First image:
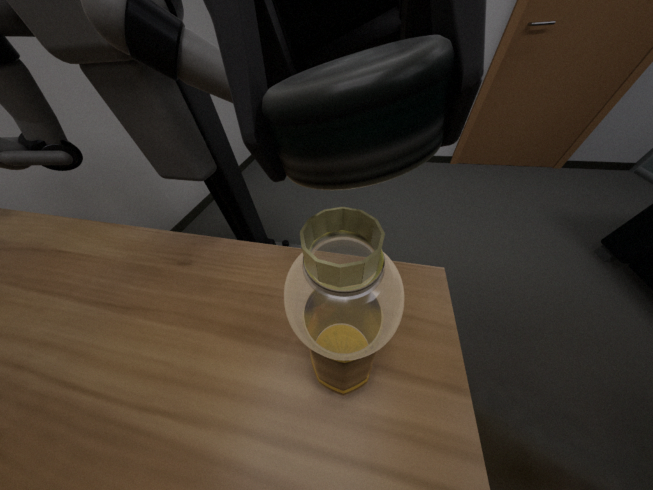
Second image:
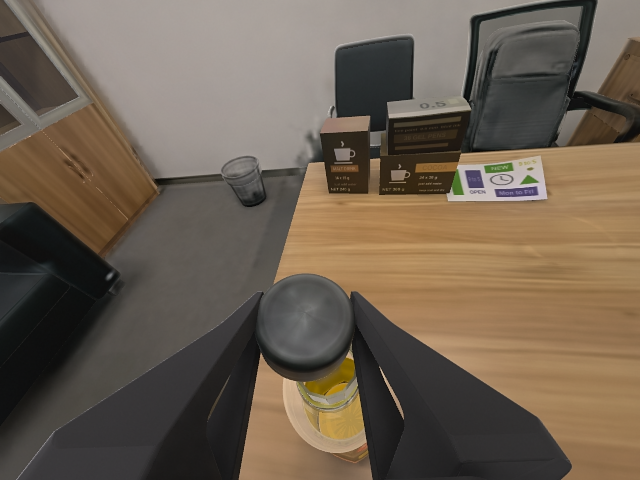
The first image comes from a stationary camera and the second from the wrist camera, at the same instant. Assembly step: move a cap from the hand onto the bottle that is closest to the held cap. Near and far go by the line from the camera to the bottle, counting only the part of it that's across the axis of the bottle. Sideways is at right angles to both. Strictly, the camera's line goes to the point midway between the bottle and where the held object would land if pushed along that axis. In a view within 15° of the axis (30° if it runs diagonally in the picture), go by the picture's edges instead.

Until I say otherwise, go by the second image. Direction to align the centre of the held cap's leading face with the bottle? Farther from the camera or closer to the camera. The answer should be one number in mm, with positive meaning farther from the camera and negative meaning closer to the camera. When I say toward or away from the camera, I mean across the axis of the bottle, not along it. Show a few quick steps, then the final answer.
The second image: bottom at [305, 330], bottle at [325, 360]
The first image: bottom at [356, 148], bottle at [341, 232]
Let g be the gap along the axis, d the offset away from the second image's camera, and s the offset to the right in the second image
s ≈ -2.9 mm
In the second image it looks 15.0 mm out along the axis: 0.31 g + 0.95 d + 0.03 s = 15.0
In the first image it looks 23.4 mm out along the axis: 0.71 g - 0.65 d - 0.26 s = 23.4
Solving: g = 35.8 mm, d = 4.2 mm
So: -4.2
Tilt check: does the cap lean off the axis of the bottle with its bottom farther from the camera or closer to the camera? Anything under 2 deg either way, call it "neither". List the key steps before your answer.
Bottom at [305, 330]
10 mm back along its center line: [305, 321]
If it were straight, that would be at [301, 320]
The difference has a component of 1.8 px closer to the camera
At about 2.17 px/mm, that's 1.8 / 2.17 = 0.8 mm
Its back end leans asin(0.8 / 10) = 5° that way, so its bottom points farther from the camera
So: farther
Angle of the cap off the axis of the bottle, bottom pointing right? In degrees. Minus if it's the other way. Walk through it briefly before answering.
Bottom at [305, 330]
10 mm back along its center line: [305, 321]
If it were straight, that would be at [301, 320]
The difference has a component of 3.9 px right
At about 2.41 px/mm, that's 3.9 / 2.41 = 1.6 mm
Its back end leans asin(1.6 / 10) = 9° that way, so its bottom points left
So: -9
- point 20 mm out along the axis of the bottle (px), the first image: [341, 191]
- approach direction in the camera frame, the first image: [0.06, 0.67, 0.74]
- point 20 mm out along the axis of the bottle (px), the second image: [320, 347]
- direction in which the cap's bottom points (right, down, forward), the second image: [-0.03, 0.67, 0.74]
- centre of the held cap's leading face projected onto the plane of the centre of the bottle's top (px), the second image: [317, 356]
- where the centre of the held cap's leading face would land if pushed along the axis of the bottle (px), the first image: [351, 237]
